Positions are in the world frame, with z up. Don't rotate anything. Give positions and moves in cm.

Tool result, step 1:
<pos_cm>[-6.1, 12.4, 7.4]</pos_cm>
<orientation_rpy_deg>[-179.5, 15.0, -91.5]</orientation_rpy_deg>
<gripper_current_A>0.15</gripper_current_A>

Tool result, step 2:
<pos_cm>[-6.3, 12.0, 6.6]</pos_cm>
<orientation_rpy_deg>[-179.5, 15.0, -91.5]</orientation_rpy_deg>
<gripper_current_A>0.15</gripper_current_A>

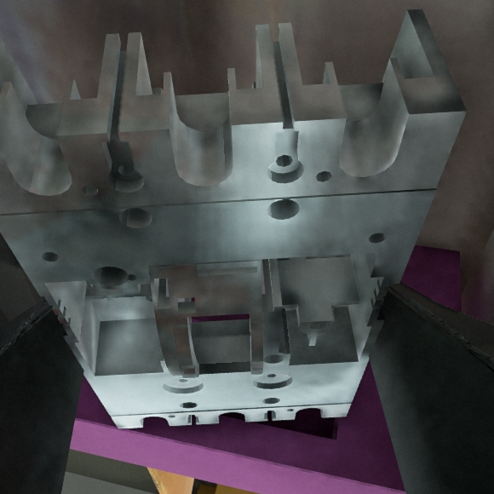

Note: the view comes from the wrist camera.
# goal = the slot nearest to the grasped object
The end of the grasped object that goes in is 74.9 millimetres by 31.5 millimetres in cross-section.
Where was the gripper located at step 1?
[-6.1, 12.4, 7.4]
